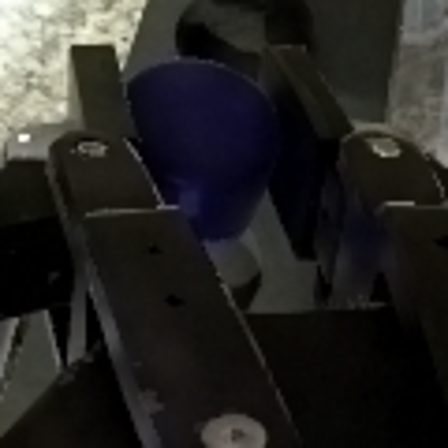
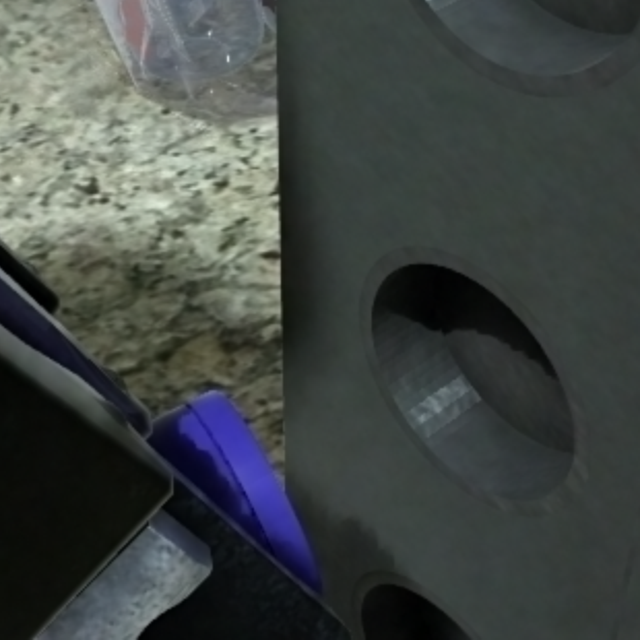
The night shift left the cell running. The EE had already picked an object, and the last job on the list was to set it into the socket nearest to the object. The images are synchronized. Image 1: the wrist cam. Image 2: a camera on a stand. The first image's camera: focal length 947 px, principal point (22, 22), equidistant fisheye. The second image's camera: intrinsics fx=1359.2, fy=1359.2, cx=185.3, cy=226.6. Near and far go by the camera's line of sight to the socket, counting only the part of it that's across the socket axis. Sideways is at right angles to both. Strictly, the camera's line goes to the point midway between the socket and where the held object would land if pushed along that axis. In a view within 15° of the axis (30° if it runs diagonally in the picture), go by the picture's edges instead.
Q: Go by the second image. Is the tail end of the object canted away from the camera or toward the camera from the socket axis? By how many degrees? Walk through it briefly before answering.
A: If it were straight, the object would be seen about 65° from end-on
It's seen about 82° from end-on
Its tail end leans 82 - 65 = 17° away from the camera, so its leading end points toward the camera
Answer: away, 17°
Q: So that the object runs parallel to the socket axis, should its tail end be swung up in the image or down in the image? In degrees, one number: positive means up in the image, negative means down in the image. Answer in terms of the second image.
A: -7
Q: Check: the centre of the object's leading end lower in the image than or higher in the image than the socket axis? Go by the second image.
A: higher
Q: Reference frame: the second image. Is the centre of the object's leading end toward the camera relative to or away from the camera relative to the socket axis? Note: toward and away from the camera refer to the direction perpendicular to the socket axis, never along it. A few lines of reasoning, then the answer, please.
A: The second image: leading end at (267, 496), socket at (466, 383)
The first image: leading end at (180, 187), socket at (178, 270)
Let g be the gap along the axis, d the offset away from the second image's camera, and s the offset downward in the second image
s ≈ -2.3 mm
In the second image it looks 27.8 mm out along the axis: 0.82 g + 0.57 d = 27.8
In the first image it looks 4.6 mm across the axis (right is positive): 0.89 d - 0.45 s = 4.6
Solving: g = 31.1 mm, d = 4.0 mm
Answer: away
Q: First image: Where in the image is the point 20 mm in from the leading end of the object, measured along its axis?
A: (199, 114)
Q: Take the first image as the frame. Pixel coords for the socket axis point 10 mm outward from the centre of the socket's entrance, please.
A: (171, 248)
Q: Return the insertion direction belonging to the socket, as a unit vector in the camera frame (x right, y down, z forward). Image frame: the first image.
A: [0.27, 0.66, 0.70]
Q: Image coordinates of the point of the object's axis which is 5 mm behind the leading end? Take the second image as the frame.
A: (231, 515)
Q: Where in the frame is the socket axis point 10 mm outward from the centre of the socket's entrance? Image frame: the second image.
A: (412, 420)
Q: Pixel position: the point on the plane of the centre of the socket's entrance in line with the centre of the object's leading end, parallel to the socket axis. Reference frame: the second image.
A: (441, 378)
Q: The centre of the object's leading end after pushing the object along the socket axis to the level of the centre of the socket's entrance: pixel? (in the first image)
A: (200, 265)
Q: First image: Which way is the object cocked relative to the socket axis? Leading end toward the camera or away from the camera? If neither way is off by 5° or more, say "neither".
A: neither
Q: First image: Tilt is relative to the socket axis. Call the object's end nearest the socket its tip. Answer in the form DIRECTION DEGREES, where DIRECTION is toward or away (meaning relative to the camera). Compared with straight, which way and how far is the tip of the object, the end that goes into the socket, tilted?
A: toward 2
